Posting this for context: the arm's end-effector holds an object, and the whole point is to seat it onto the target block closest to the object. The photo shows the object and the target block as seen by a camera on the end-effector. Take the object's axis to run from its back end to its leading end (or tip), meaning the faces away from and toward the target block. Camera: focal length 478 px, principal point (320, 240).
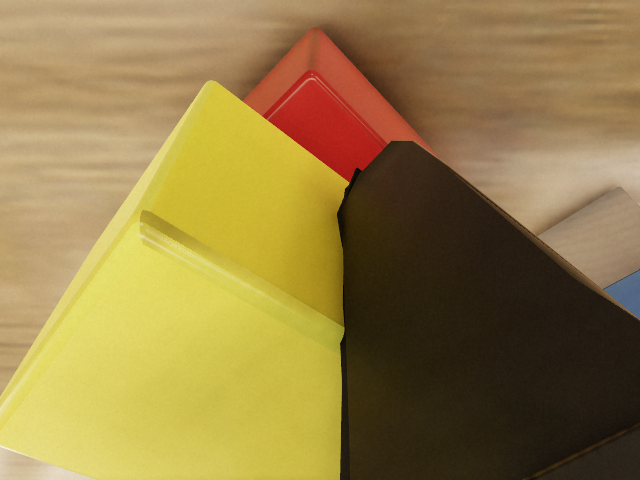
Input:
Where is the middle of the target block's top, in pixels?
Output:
(367, 236)
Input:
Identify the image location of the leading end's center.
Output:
(335, 288)
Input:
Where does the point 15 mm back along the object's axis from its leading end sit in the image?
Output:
(340, 372)
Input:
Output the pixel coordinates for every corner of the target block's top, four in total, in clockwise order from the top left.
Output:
(311, 65), (520, 279), (404, 348), (192, 186)
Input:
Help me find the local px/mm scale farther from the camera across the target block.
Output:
4.1
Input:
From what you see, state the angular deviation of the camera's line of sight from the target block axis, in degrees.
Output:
36°
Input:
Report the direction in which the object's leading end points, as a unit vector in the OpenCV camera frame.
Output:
[-0.01, -0.58, 0.81]
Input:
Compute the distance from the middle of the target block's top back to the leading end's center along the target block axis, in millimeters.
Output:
25 mm
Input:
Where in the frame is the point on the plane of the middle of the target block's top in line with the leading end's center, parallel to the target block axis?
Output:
(333, 199)
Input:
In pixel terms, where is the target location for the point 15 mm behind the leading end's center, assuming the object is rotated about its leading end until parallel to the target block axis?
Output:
(337, 373)
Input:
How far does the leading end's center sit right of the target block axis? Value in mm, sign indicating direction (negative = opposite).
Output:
-6
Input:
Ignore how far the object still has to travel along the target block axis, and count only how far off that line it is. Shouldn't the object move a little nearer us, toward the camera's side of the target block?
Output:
No
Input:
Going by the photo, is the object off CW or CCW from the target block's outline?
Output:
It's off 6° CCW.
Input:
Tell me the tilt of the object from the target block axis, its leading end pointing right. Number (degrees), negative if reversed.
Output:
-2
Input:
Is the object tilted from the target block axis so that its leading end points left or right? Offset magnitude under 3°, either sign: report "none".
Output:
none
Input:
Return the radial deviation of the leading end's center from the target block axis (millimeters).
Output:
11 mm
